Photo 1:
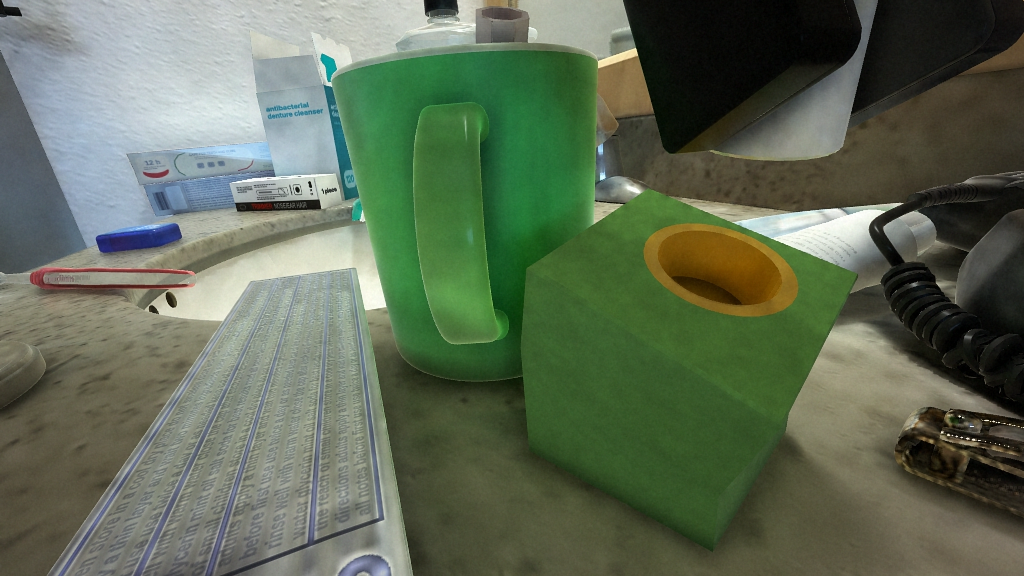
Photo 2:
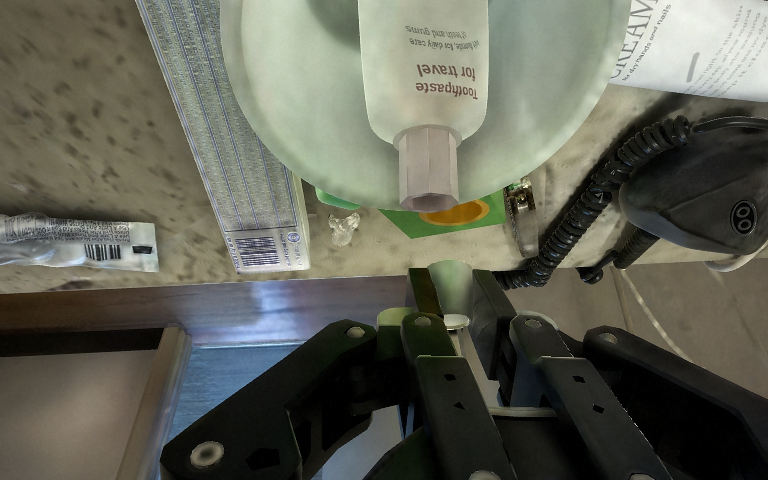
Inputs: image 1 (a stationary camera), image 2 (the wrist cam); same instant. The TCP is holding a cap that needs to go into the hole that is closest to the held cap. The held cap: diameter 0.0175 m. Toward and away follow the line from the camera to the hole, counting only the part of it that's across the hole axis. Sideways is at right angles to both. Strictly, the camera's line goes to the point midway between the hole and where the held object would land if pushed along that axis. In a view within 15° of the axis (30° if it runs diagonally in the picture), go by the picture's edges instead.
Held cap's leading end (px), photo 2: (448, 270)
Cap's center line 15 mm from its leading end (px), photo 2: (450, 309)
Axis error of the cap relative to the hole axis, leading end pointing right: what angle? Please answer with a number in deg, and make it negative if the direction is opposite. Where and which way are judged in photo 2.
-1
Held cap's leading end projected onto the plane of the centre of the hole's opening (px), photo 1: (707, 271)
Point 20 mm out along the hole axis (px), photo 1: (767, 156)
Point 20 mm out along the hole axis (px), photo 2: (457, 263)
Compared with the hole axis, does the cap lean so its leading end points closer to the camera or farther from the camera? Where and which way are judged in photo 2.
Farther
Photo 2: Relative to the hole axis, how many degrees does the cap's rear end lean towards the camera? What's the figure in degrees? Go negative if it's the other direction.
12
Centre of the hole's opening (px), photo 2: (453, 212)
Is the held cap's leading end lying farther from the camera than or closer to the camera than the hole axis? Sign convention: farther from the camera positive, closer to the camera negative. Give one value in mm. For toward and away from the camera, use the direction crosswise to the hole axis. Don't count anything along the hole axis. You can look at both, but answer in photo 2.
0.5
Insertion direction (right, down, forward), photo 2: [-0.01, -0.93, 0.36]
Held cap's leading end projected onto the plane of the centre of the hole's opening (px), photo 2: (444, 213)
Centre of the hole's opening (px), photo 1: (717, 263)
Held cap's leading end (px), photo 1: (764, 145)
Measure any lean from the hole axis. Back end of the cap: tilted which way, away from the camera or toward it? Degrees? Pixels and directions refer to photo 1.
Away from the camera, 6°
